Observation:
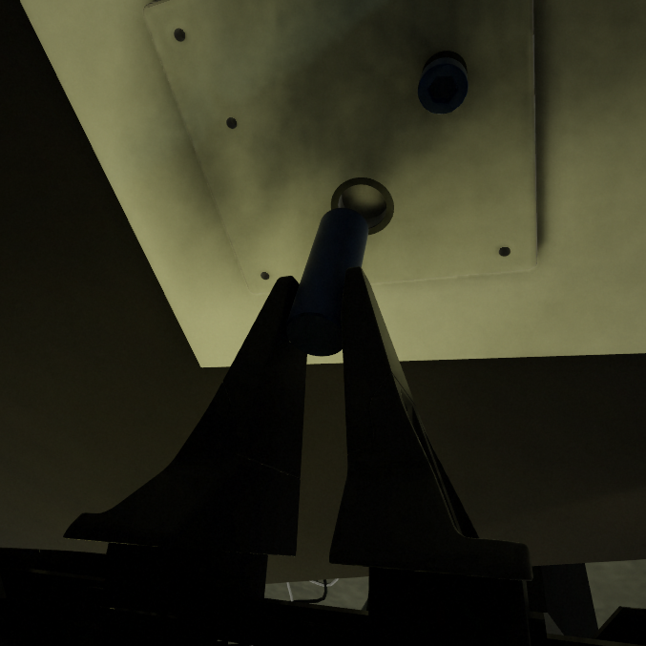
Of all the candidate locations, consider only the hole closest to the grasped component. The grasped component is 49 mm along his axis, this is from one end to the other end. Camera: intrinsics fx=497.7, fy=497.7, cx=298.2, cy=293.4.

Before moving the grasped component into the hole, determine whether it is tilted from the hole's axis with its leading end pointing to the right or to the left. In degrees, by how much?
Left, 2.8°
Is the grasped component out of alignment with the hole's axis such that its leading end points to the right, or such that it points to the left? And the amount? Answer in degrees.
Left, 2.8°
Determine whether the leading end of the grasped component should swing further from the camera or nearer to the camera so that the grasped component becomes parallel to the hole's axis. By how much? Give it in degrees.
Further, 5.5°
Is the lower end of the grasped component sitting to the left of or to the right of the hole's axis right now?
Left
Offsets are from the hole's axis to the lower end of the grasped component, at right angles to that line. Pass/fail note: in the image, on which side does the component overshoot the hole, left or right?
Left
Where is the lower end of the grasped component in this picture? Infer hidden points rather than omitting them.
(344,228)
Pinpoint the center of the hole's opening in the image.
(362,207)
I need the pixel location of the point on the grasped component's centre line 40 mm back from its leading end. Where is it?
(321,312)
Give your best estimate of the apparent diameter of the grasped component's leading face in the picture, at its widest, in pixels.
49 px
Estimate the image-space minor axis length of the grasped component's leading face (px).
40 px
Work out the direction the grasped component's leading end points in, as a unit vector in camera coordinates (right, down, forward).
[0.22, -0.66, 0.72]
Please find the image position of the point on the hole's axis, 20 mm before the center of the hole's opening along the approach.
(353,235)
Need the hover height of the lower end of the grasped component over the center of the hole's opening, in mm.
16.3 mm
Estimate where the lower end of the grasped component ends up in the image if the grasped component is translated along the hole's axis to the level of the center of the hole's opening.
(352,206)
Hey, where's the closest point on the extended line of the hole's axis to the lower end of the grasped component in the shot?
(354,229)
